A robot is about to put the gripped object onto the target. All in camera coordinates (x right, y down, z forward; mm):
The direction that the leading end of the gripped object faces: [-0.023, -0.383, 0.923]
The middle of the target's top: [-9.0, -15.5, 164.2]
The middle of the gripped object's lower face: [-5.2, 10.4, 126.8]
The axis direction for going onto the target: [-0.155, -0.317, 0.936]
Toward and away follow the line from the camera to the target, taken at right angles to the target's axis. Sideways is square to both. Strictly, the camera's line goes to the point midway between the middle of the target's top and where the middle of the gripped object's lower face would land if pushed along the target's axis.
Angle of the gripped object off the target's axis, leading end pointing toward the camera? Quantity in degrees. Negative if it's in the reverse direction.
1
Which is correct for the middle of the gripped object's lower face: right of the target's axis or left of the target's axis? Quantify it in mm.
Left, 6.8 mm
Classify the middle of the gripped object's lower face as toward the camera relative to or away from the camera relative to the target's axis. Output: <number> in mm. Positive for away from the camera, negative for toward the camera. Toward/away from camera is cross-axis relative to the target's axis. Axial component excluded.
11.0
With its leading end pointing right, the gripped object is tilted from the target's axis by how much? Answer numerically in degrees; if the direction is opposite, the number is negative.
8
